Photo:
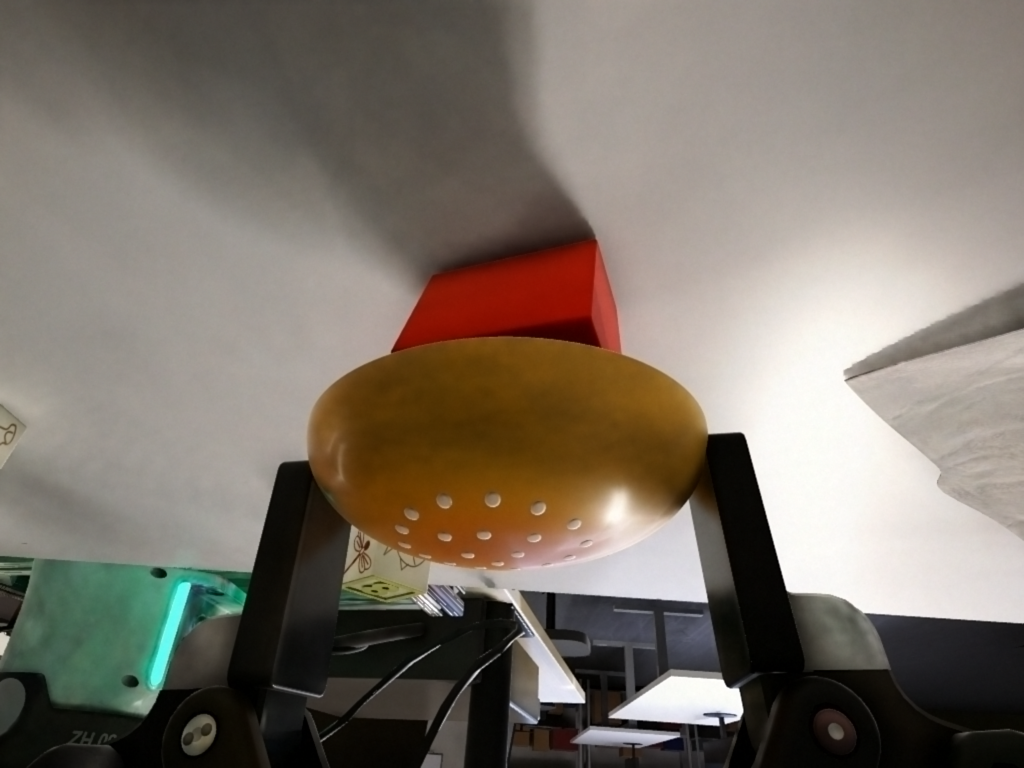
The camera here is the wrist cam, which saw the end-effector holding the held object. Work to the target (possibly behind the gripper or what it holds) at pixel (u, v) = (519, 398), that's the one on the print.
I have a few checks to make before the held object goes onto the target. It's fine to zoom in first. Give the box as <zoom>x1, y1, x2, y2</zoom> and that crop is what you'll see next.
<zoom>160, 160, 720, 720</zoom>
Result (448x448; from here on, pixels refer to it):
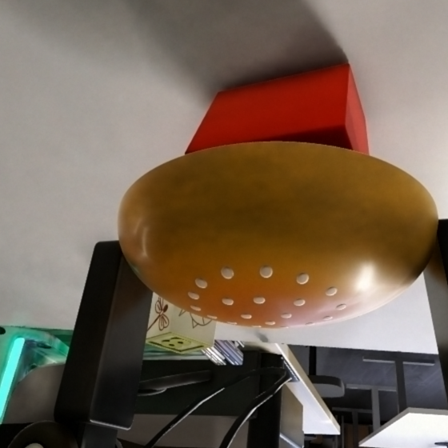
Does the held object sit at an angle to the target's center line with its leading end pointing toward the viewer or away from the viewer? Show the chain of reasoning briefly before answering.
If it were straight, the held object would be seen about 62° from end-on
It's seen about 64° from end-on
Its back end leans 64 - 62 = 2° away from the viewer, so its leading end points toward the viewer
Answer: toward
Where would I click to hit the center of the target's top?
(287, 190)
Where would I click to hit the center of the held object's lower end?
(278, 233)
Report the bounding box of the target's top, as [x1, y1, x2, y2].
[181, 125, 378, 236]
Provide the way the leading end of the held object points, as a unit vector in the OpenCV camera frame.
[0.00, -0.84, 0.54]
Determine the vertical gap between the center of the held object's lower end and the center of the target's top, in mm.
12.9
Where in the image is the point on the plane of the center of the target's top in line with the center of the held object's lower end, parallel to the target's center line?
(281, 189)
